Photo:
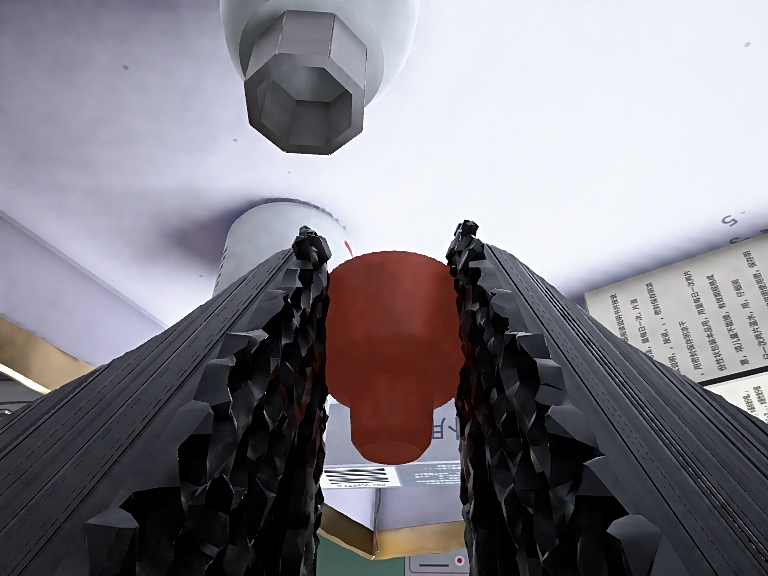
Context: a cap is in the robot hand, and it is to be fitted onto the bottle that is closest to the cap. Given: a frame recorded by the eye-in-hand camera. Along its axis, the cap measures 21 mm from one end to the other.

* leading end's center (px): [393, 297]
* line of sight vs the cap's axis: 53°
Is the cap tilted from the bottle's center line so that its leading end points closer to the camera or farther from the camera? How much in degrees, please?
1° closer
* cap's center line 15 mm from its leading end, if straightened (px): [391, 401]
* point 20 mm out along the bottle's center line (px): [282, 234]
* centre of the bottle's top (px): [304, 108]
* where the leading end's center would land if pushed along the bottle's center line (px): [394, 233]
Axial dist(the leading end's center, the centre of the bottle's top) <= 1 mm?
no
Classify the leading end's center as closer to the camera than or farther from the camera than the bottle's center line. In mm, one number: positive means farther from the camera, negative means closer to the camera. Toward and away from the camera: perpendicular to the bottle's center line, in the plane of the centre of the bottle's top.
19.4
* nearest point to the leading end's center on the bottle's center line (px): [293, 174]
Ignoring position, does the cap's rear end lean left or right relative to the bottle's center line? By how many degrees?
0°
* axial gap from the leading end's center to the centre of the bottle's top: 11.4 mm
